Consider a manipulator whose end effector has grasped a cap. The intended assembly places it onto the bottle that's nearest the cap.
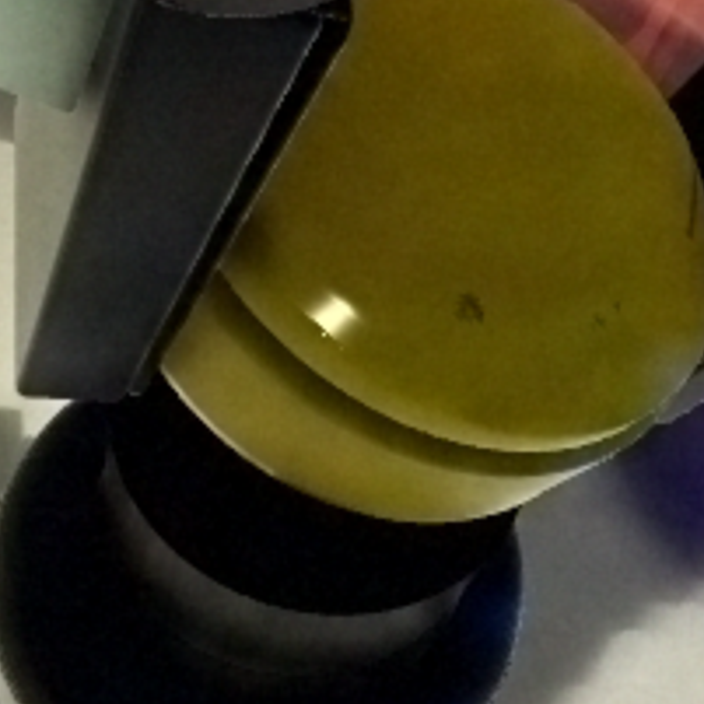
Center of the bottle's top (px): (337, 414)
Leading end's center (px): (398, 266)
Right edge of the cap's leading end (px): (613, 389)
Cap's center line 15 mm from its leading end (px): (493, 150)
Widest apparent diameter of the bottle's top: 430 px
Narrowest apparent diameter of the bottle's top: 356 px
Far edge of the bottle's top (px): (397, 269)
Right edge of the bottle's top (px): (529, 490)
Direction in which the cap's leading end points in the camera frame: [-0.52, 0.40, 0.75]
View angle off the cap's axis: 40 degrees
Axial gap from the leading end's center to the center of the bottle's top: 8 mm
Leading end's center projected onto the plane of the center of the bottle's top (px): (372, 329)
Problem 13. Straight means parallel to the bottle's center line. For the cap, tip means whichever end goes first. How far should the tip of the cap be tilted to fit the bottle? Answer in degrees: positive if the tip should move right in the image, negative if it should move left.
+10°
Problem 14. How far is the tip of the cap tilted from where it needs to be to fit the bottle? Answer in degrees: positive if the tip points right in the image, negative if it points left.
-10°
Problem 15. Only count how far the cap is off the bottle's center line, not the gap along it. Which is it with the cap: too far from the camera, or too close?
Too far from the camera, 9 mm.
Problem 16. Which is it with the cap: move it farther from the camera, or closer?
Move it closer to the camera, 9 mm.
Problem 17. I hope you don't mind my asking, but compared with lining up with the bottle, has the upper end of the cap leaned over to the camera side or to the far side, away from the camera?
Camera side
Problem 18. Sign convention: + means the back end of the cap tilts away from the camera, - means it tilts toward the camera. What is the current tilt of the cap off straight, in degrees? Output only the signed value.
-3
